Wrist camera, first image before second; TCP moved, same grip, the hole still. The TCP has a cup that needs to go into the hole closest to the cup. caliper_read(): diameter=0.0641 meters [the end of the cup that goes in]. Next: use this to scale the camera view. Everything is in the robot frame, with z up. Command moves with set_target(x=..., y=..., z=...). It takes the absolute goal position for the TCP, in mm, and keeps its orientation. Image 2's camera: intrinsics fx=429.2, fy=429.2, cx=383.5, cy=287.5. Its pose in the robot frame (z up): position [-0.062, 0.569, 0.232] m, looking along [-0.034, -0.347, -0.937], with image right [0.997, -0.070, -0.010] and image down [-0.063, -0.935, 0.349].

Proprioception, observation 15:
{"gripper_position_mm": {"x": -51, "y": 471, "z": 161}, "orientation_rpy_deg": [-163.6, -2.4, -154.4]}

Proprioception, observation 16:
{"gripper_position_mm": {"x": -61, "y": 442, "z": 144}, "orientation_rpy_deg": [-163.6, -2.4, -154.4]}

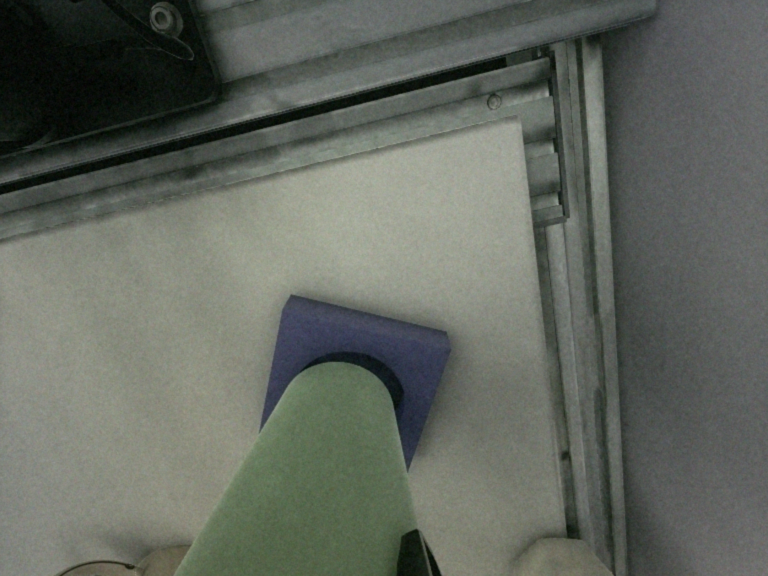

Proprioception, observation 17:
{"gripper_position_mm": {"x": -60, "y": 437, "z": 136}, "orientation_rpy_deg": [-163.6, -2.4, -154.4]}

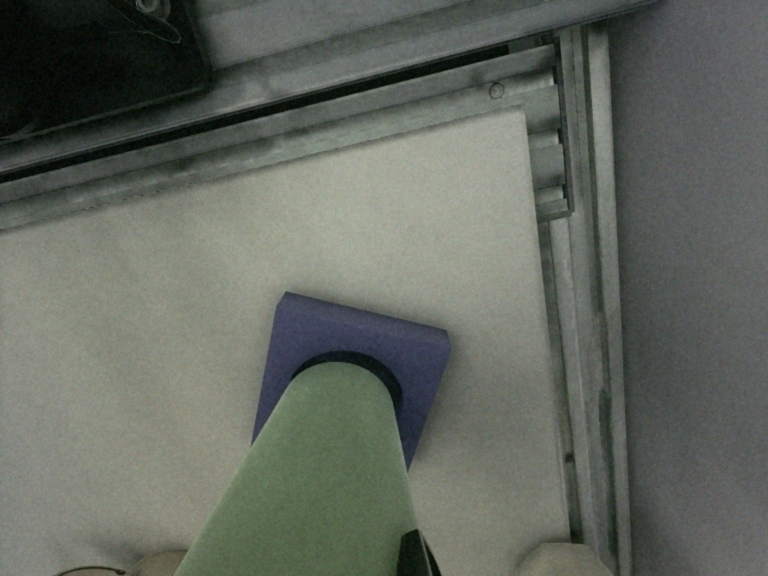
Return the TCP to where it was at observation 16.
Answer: set_target(x=-61, y=442, z=144)
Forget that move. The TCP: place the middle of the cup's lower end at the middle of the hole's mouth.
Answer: set_target(x=-58, y=434, z=126)
